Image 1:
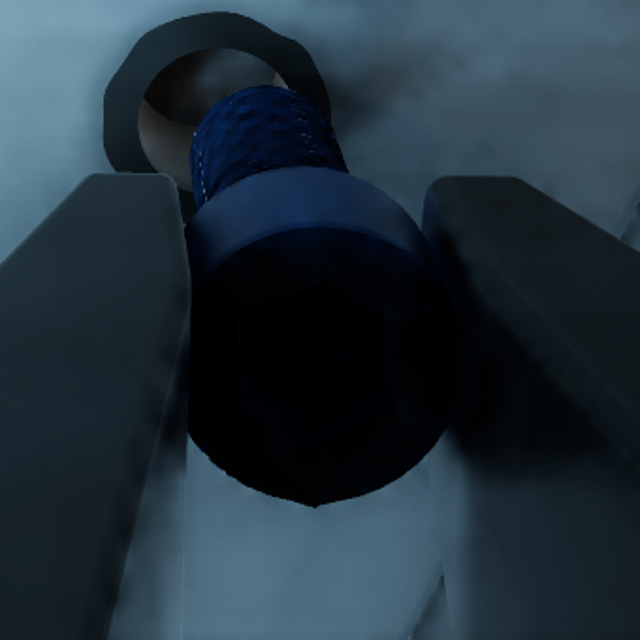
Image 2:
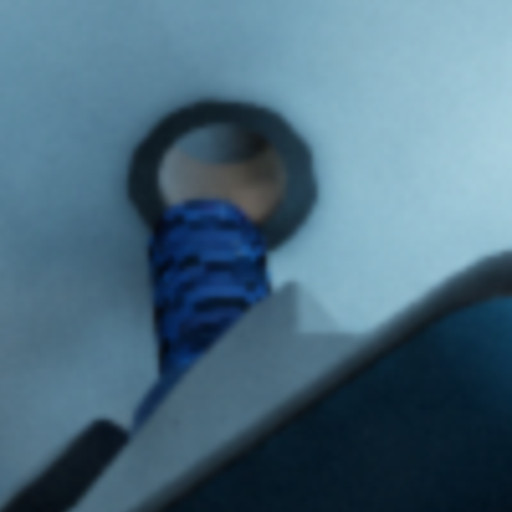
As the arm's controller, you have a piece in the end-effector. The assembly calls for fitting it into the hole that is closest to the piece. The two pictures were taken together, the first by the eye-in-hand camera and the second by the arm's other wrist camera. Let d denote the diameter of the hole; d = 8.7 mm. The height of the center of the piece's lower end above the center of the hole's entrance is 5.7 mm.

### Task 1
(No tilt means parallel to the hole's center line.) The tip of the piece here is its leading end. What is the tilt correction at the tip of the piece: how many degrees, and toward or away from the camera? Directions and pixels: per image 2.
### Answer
3° away from the camera
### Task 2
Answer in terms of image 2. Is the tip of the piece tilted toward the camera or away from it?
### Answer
toward
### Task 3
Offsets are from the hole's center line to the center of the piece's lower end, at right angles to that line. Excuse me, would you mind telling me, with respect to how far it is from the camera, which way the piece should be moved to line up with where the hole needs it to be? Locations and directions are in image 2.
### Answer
Nearer the camera
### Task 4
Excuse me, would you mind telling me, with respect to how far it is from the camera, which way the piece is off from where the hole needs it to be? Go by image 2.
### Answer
Too far from the camera
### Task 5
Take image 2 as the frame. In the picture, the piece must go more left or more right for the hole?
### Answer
More right
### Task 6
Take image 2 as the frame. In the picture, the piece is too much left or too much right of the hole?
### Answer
Too much left
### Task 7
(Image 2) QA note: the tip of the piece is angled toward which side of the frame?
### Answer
Left
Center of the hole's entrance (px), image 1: [217, 122]
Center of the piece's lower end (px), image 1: [263, 154]
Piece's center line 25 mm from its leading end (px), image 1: [310, 340]
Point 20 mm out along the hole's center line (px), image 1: [250, 287]
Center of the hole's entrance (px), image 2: [222, 180]
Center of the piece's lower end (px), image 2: [206, 246]
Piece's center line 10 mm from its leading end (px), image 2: [217, 336]
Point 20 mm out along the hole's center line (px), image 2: [224, 342]
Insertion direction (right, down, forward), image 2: [0.05, -0.32, 0.94]
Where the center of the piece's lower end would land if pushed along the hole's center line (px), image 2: [206, 202]
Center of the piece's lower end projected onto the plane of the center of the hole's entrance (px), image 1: [253, 112]
